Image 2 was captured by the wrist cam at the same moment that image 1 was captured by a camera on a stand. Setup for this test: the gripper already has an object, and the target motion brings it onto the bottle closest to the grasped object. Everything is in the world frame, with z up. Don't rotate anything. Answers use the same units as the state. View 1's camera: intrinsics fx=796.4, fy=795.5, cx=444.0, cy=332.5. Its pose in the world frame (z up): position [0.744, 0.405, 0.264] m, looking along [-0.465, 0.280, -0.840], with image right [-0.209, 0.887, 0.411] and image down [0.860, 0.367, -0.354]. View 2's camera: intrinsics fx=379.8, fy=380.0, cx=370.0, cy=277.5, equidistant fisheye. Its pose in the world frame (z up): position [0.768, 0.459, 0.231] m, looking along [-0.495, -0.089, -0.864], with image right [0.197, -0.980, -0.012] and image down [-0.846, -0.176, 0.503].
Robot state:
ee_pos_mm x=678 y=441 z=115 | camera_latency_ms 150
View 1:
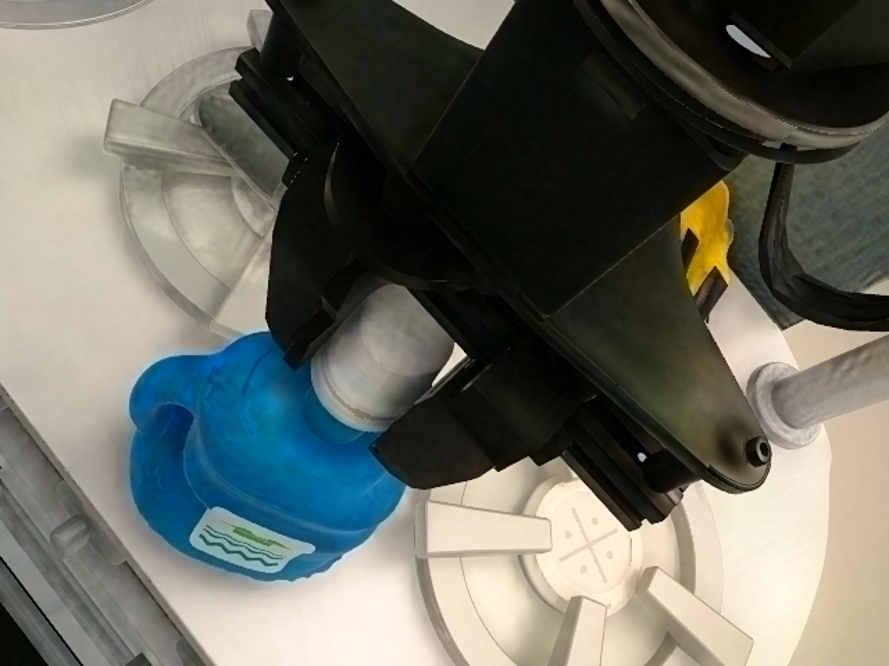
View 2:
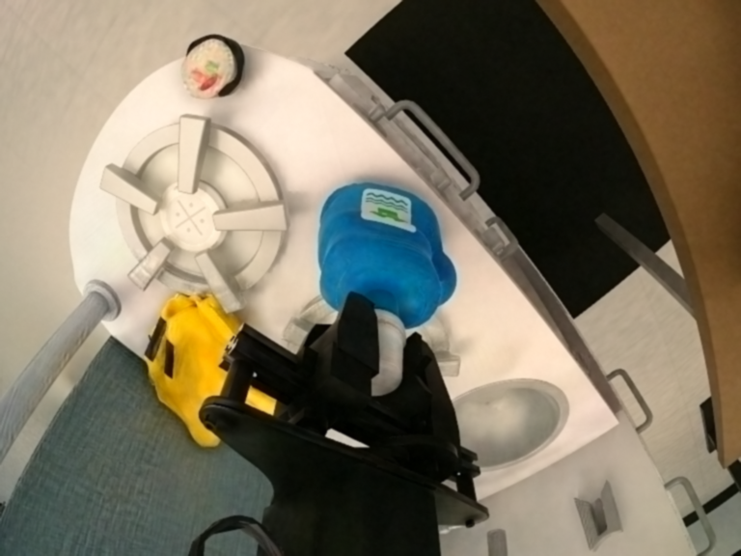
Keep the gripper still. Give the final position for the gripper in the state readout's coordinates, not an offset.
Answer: x=678 y=441 z=115
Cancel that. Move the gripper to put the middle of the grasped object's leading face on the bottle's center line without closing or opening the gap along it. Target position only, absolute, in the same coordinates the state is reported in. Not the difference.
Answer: x=682 y=439 z=115
